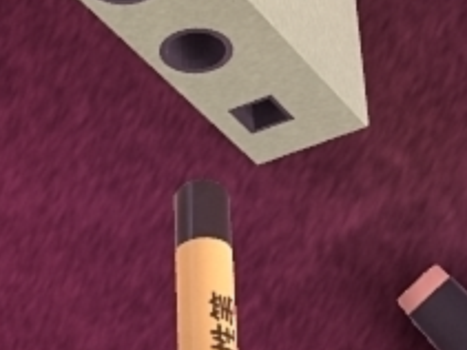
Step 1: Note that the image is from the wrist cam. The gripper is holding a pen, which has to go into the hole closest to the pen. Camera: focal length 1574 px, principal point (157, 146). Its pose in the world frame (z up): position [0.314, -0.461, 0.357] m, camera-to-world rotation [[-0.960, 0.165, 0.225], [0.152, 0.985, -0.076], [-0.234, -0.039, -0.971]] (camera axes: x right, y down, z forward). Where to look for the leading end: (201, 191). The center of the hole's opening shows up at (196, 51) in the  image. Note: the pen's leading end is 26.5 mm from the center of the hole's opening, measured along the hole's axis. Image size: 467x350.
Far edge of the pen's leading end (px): (202, 206)
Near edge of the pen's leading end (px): (201, 176)
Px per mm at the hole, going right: 5.7
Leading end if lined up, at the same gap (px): (200, 178)
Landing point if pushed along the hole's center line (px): (197, 65)

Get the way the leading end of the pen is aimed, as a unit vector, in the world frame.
[0.01, -0.85, -0.53]

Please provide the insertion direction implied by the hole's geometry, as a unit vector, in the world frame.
[0.00, -0.86, -0.51]

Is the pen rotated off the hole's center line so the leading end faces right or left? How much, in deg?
Left, 0.3 degrees

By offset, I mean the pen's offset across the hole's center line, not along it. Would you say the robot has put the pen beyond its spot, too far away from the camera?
Yes

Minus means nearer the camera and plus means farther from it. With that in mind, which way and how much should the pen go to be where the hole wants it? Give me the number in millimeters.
-4 mm

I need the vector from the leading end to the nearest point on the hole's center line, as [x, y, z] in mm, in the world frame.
[-0.9, -2.1, 3.5]
